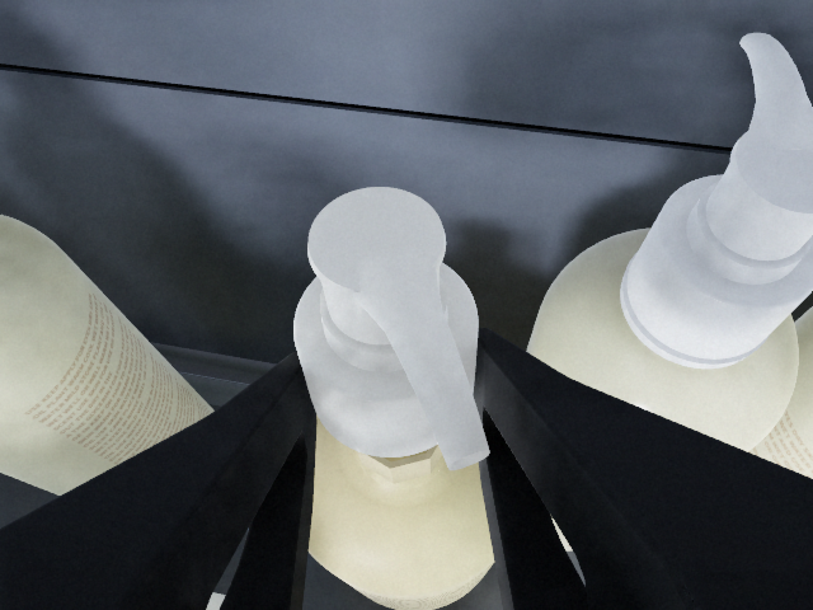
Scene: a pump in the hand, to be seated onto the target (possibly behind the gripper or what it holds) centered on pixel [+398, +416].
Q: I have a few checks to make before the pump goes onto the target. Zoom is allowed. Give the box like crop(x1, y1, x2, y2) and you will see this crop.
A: crop(190, 140, 660, 610)
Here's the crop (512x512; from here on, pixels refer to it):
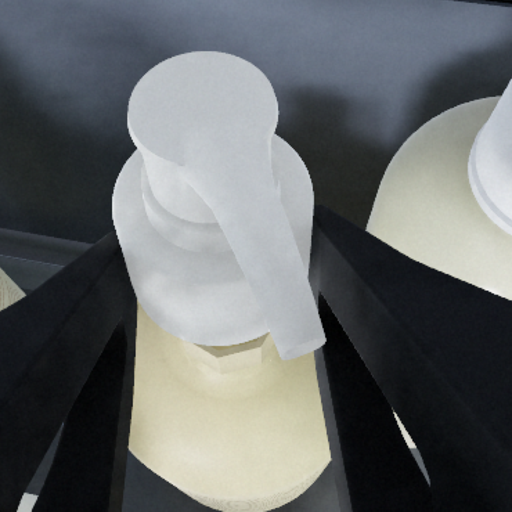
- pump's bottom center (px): [219, 260]
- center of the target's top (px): [226, 301]
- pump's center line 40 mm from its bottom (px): [201, 103]
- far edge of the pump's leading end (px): [207, 187]
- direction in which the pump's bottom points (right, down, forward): [0.04, 0.56, 0.83]
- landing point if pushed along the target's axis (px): [230, 322]

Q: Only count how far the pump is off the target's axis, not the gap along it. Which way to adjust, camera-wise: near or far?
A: Far.

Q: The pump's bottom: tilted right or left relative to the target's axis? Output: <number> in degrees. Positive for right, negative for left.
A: -1

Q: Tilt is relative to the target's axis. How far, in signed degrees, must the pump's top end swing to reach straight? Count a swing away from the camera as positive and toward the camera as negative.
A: -7°

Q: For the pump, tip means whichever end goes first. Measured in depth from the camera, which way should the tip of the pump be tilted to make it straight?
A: Away from the camera
